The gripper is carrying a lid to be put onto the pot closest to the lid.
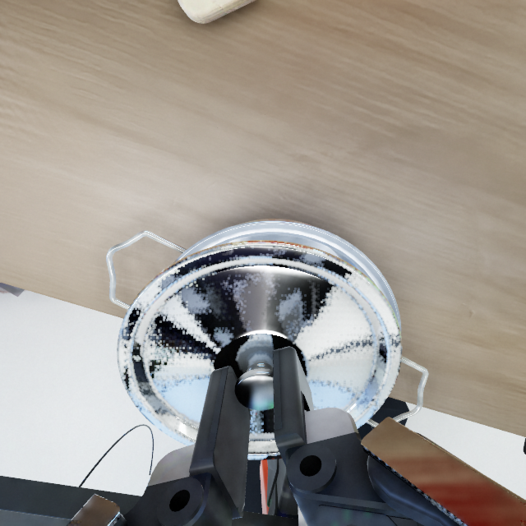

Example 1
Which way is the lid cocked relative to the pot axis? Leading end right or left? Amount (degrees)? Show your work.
Leading end at [260, 363]
10 mm back along its center line: [261, 385]
If it were straight, that would be at [259, 382]
The difference has a component of 2.0 px right
At about 2.99 px/mm, that's 2.0 / 2.99 = 0.7 mm
Its back end leans asin(0.7 / 10) = 4° that way, so its leading end points left
So: Left, 4 deg
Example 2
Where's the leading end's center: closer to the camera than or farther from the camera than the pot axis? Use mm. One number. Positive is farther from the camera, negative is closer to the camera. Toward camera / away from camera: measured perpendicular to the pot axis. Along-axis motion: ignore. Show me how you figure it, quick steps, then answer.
Leading end at [260, 363], pot at [272, 345]
Gap along the axis ≈ 12.2 mm
Pushed straight on, it lands at [262, 345]
Its miss has a component of 0.6 px farther from the camera
Scale that way ≈ 2.2 px/mm
Offset = 0.6 / 2.2 = 0.3 mm
So: +0.3
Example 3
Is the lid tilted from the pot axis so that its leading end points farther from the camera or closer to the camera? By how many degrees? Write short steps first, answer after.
If it were straight, the lid would be seen about 36° from end-on
It's seen about 43° from end-on
Its back end leans 43 - 36 = 7° farther from the camera, so its leading end points closer to the camera
So: Closer, 7 deg
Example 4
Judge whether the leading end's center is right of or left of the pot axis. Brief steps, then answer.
Leading end at [260, 363], pot at [272, 345]
Gap along the axis ≈ 12.2 mm
Pushed straight on, it lands at [262, 345]
Its miss has a component of 10.4 px left
Scale that way ≈ 2.55 px/mm
Offset = 10.4 / 2.55 = 4.1 mm
So: Left
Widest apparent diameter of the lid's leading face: 241 px
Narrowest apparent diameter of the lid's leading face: 184 px
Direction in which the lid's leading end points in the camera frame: [-0.02, -0.46, 0.89]
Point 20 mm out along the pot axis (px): [271, 378]
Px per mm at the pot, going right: 2.6
